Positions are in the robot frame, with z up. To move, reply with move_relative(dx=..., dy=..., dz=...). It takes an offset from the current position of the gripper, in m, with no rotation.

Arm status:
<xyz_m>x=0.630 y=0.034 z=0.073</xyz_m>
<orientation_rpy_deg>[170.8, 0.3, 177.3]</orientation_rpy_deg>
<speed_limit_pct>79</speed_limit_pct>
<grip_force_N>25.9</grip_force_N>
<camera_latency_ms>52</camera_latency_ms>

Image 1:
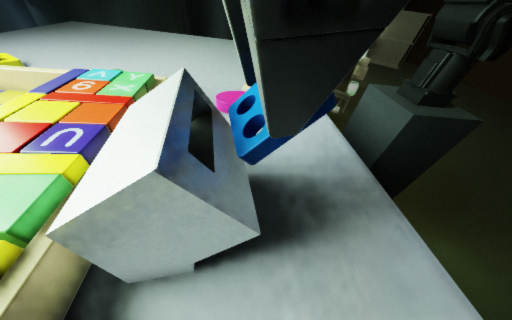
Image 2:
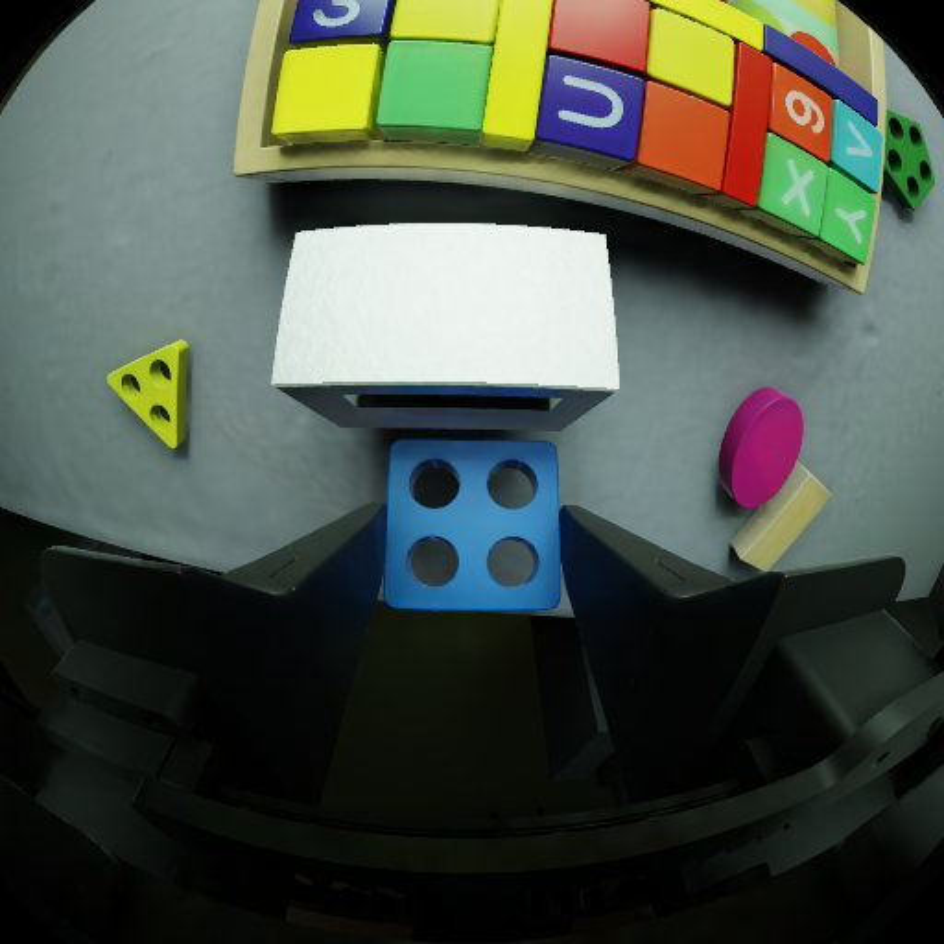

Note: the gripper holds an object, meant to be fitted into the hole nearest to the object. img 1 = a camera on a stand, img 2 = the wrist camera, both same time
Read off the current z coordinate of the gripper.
0.073 m
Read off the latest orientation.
[170.8, 0.3, 177.3]
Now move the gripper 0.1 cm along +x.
move_relative(dx=0.001, dy=0.000, dz=0.000)
